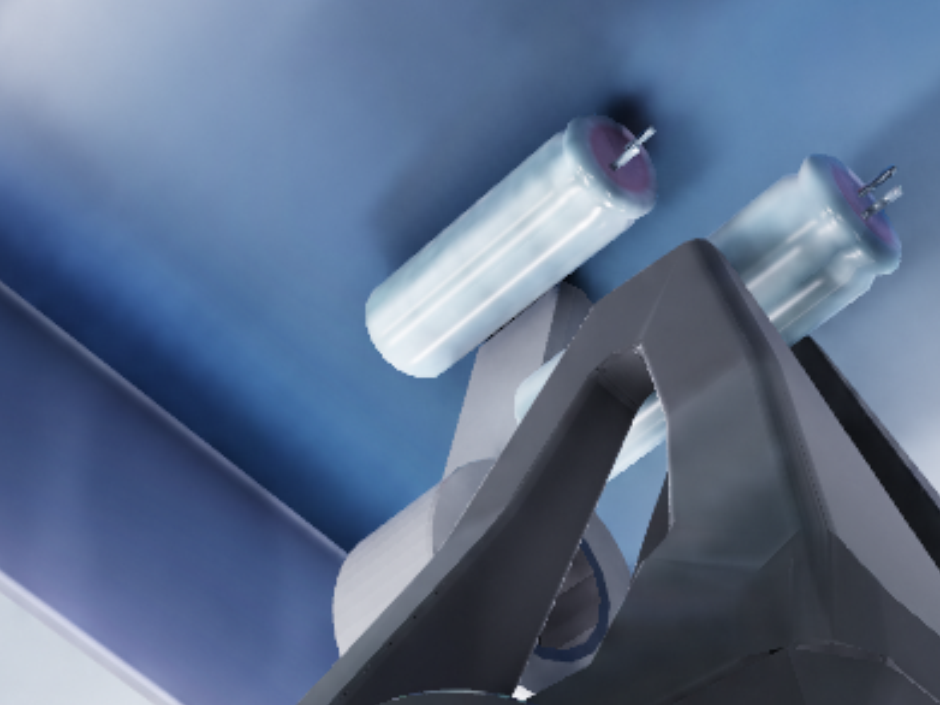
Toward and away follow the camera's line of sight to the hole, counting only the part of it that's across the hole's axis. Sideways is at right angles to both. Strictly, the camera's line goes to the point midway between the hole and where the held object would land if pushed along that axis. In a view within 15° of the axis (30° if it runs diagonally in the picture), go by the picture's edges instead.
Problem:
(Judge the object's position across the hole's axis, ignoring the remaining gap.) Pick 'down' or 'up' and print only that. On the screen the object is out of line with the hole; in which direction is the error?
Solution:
up
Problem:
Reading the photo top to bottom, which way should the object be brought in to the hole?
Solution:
Toward the bottom
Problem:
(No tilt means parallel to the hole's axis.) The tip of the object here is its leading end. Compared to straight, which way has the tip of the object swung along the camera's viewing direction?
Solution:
Toward the camera
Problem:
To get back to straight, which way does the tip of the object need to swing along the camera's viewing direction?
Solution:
Away from the camera
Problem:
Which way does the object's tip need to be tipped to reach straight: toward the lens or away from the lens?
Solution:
Away from the lens, by 12°.
